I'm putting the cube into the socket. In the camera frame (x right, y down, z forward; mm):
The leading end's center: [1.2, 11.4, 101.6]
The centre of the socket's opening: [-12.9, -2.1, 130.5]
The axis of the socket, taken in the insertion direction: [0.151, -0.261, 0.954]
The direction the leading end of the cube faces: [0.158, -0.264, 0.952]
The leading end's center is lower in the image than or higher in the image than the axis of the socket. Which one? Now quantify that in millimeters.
Lower, 5.4 mm

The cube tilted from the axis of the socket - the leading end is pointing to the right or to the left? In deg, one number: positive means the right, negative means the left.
0

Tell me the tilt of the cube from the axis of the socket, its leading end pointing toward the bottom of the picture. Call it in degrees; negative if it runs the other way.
0

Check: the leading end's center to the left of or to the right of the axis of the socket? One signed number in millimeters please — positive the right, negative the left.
18.7
